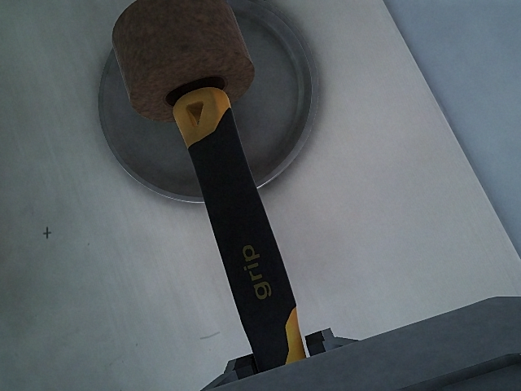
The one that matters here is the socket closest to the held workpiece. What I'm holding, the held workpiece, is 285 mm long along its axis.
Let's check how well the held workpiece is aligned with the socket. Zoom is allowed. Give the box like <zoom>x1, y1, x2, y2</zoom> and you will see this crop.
<zoom>20, 10, 330, 320</zoom>
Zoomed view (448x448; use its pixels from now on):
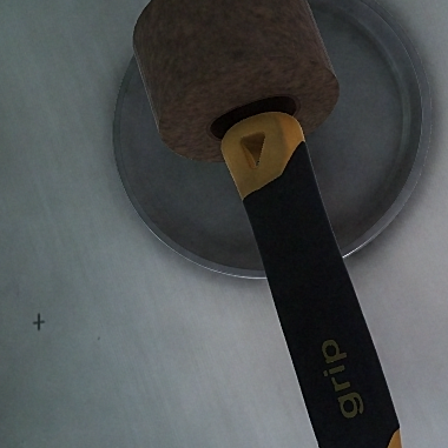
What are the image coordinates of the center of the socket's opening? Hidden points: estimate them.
x=254, y=119
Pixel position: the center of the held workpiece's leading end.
x=257, y=125
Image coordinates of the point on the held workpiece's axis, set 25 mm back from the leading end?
x=272, y=173
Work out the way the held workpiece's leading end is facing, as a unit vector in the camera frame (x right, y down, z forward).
[-0.31, -0.92, 0.25]
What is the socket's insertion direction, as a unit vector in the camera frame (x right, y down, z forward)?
[-0.33, -0.93, 0.13]
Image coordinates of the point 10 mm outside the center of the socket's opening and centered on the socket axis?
x=260, y=138
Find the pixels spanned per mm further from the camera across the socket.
1.1
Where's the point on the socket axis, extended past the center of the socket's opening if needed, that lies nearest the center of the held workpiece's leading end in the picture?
x=258, y=130
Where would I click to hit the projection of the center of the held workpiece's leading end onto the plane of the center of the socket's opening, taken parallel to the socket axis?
x=253, y=113
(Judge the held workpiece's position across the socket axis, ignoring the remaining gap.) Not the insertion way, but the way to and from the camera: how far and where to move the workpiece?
5.0 mm farther from the camera
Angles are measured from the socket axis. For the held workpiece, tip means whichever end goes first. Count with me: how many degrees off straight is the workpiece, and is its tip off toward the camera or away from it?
7 degrees, away from the camera.
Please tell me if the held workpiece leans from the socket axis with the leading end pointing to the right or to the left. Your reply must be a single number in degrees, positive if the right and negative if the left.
1
